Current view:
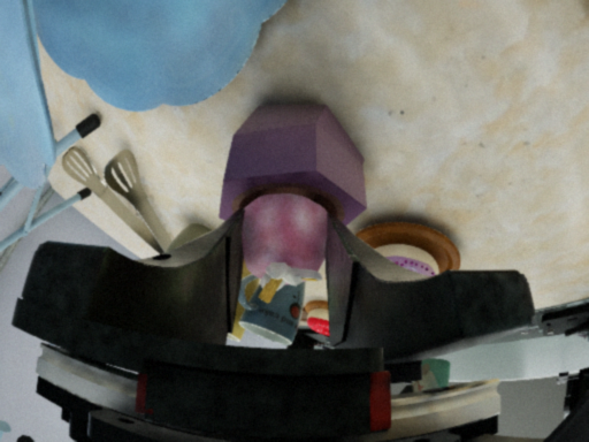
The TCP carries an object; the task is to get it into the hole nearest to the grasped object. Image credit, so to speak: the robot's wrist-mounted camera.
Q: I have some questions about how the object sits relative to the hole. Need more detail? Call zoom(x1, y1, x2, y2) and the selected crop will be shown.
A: zoom(190, 120, 400, 330)
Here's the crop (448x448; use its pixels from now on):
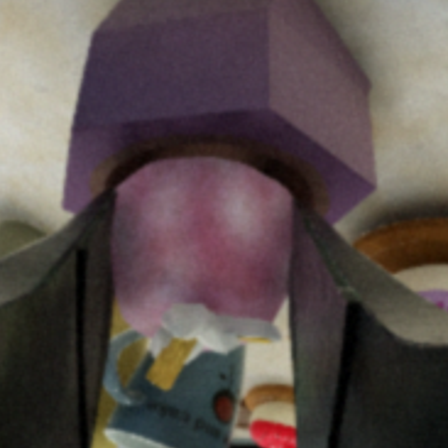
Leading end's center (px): (203, 218)
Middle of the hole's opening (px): (208, 200)
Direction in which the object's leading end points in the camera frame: [0.04, -0.80, 0.60]
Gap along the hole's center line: 5.9 mm
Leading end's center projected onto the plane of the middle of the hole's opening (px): (205, 199)
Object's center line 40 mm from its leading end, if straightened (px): (195, 361)
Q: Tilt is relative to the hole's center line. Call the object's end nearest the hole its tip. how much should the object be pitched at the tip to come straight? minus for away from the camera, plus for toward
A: +11.6°
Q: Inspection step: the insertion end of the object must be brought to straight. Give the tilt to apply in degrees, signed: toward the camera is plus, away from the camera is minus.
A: 11.6°
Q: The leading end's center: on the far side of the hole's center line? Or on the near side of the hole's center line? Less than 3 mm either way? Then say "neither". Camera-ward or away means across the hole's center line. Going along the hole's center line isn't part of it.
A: neither
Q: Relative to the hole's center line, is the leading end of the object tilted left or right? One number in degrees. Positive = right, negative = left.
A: 0.4
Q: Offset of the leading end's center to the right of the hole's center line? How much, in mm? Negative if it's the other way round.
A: -1.1
